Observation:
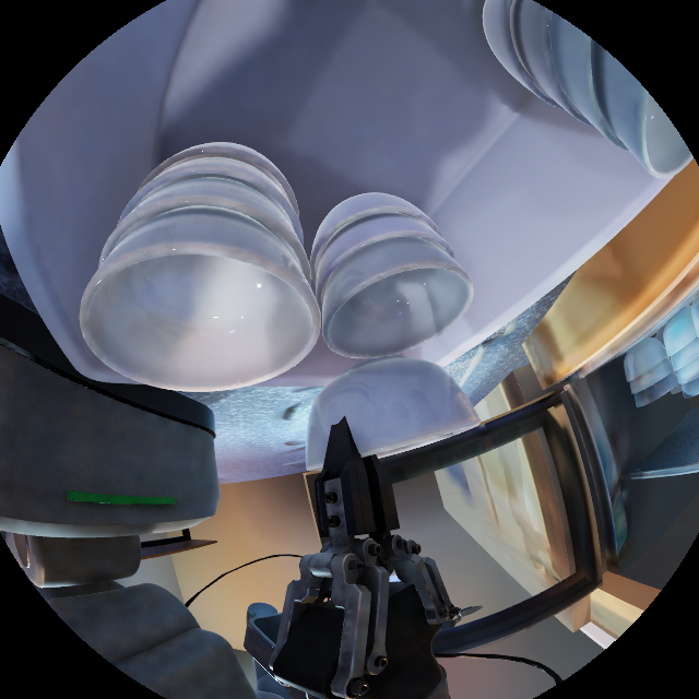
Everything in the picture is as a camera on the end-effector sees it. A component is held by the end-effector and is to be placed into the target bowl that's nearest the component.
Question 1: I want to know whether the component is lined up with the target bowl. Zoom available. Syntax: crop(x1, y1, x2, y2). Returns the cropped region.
crop(250, 190, 590, 530)
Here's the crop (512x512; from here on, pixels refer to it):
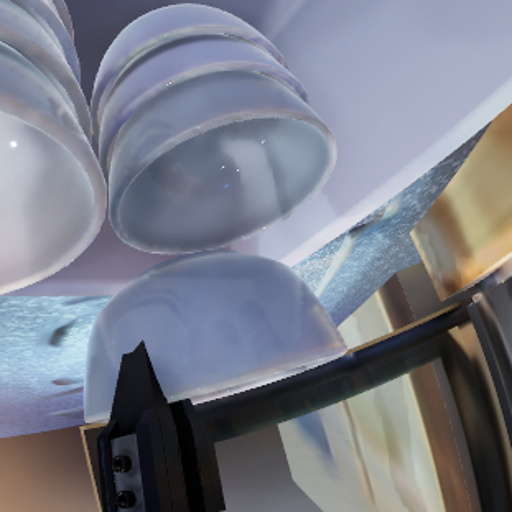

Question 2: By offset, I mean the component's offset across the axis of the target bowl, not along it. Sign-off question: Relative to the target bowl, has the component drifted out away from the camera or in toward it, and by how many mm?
Out away from the camera, 5.9 mm

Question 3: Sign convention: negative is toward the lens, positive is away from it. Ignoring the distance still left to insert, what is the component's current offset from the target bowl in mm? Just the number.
5.9

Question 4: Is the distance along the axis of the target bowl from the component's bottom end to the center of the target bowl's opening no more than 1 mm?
No

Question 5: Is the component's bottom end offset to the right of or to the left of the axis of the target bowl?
Left

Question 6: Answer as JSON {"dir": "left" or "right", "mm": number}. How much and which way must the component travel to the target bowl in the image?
{"dir": "right", "mm": 30.4}

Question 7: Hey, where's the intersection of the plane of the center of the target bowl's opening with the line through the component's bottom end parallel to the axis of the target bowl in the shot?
(171, 223)

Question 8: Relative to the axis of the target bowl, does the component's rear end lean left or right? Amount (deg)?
Left, 1°

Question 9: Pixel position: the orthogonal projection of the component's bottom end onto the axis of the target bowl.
(250, 251)

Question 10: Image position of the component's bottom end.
(187, 277)

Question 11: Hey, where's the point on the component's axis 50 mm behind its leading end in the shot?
(215, 384)

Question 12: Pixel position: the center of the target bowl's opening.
(229, 197)

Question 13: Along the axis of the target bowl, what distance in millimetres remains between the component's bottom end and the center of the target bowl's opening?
28.7 mm
